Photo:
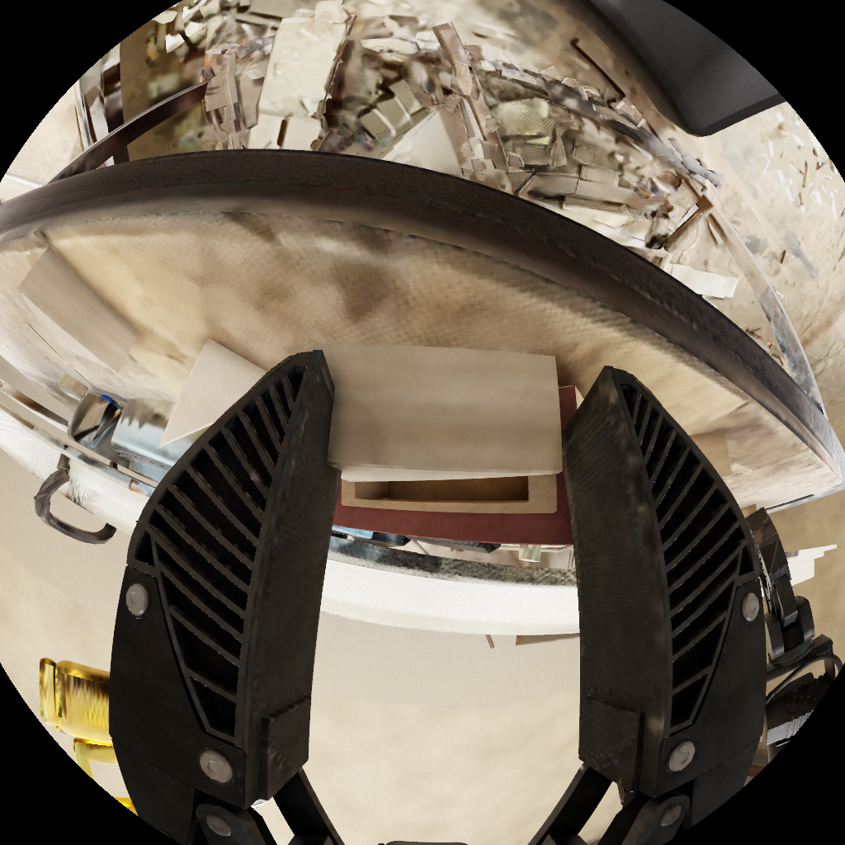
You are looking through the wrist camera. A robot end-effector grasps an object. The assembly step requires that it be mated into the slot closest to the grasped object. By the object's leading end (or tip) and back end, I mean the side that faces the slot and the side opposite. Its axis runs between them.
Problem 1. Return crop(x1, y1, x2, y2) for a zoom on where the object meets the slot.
crop(250, 230, 770, 750)
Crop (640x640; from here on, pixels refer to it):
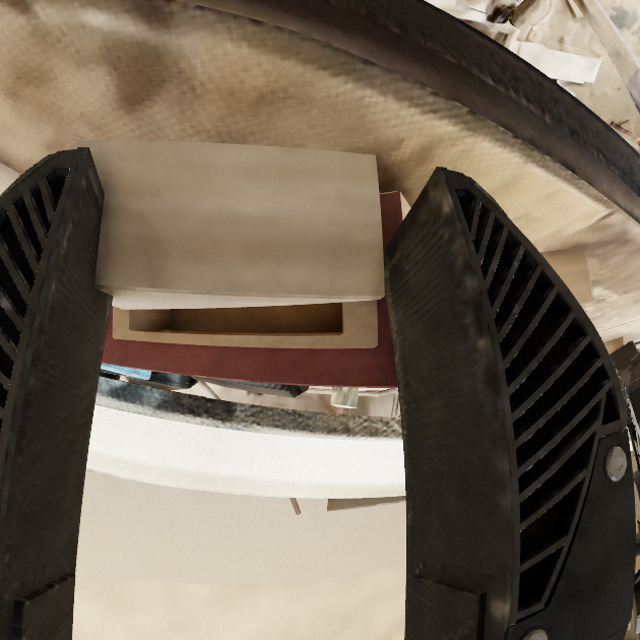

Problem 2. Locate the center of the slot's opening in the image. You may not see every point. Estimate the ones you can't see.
[218, 287]

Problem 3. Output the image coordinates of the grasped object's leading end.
[220, 250]

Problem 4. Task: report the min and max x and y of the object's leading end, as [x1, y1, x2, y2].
[122, 155, 384, 309]

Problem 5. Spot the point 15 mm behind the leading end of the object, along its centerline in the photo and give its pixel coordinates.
[164, 235]

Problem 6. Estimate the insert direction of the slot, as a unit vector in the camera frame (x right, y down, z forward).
[0.58, 0.17, 0.80]

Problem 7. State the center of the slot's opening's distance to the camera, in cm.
11.9 cm

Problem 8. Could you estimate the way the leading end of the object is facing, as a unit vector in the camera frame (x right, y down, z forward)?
[0.70, 0.21, 0.69]

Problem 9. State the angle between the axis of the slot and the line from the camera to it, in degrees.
35

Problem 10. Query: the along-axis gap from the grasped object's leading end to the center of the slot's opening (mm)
27.9

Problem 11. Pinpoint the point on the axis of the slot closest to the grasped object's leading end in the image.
[150, 279]

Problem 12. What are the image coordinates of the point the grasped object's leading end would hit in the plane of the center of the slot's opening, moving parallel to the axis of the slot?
[279, 265]

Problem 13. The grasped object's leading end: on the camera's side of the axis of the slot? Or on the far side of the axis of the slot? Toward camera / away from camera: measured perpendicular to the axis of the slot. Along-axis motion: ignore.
Camera's side

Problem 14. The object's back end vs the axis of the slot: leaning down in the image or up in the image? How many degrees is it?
1 degree up

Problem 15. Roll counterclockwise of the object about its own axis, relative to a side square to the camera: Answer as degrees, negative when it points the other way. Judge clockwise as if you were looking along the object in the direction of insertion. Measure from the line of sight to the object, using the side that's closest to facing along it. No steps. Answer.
17

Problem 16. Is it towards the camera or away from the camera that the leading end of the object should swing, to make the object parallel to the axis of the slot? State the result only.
Away

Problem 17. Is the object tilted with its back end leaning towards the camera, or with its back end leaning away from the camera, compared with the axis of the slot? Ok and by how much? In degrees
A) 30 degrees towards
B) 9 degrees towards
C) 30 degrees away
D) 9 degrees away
D
